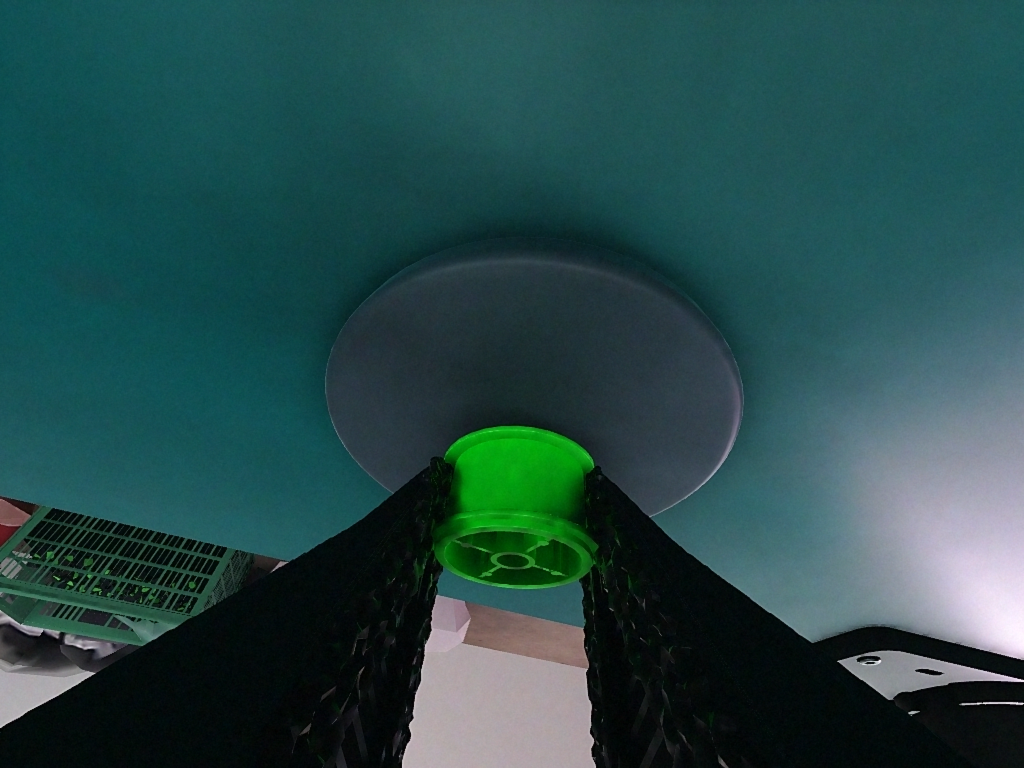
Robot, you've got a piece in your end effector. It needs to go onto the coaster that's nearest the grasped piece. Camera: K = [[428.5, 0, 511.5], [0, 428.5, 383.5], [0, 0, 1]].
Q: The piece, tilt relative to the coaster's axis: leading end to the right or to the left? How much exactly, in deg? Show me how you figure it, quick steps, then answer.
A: Leading end at (519, 466)
20 mm back along its center line: (513, 552)
If it were straight, that would be at (512, 550)
The difference has a component of 1.0 px to the right
At about 5.06 px/mm, that's 1.0 / 5.06 = 0.2 mm
Its back end leans asin(0.2 / 20) = 1° that way, so its leading end points to the left
So: left, 1 degree
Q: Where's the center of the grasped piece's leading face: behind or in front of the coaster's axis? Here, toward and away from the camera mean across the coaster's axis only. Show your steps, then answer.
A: Leading end at (519, 466), coaster at (526, 447)
Gap along the axis ≈ 9.0 mm
Pushed straight on, it lands at (521, 435)
Its miss has a component of 11.4 px toward the viewer
Scale that way ≈ 2.53 px/mm
Offset = 11.4 / 2.53 = 4.5 mm
So: in front
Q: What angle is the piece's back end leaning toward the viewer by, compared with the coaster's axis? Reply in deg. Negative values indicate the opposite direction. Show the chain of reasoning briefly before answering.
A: Leading end at (519, 466)
20 mm back along its center line: (513, 552)
If it were straight, that would be at (512, 550)
The difference has a component of 2.5 px away from the viewer
At about 2.29 px/mm, that's 2.5 / 2.29 = 1.1 mm
Its back end leans asin(1.1 / 20) = 3° that way, so its leading end points toward the viewer
So: -3
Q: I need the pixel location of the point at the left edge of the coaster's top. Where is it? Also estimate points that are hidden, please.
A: (372, 435)
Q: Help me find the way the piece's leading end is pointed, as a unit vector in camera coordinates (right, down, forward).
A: [0.07, -0.73, 0.68]
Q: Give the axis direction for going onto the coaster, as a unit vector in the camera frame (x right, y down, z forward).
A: [0.08, -0.69, 0.72]
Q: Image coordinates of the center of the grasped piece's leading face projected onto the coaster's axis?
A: (524, 478)
